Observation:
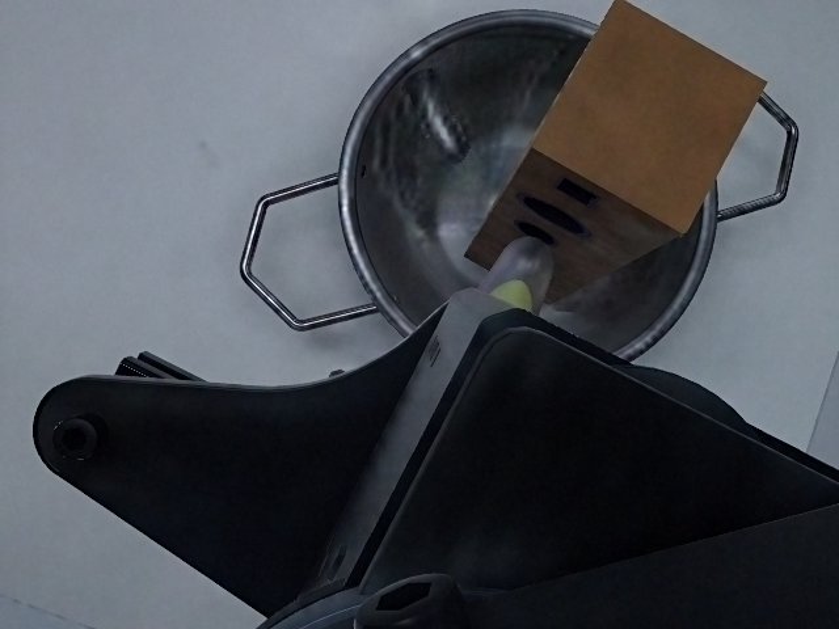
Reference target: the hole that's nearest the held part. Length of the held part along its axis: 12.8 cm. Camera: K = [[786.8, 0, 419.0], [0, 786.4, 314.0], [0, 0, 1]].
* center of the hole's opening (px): [553, 215]
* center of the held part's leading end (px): [540, 238]
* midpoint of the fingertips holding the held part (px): [422, 466]
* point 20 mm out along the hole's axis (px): [504, 303]
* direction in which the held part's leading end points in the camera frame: [0.47, -0.88, 0.01]
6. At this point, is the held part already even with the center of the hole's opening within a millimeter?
no
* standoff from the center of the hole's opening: 5 mm
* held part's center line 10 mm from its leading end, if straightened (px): [515, 282]
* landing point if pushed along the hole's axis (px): [552, 217]
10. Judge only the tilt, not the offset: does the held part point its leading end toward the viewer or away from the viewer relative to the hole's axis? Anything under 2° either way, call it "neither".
toward
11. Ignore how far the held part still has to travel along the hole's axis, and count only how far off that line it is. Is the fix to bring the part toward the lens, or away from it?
Toward the lens, 2 mm.
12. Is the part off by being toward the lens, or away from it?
Away from the lens, 2 mm.
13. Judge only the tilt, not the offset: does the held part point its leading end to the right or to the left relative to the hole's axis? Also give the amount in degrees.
left, 1°
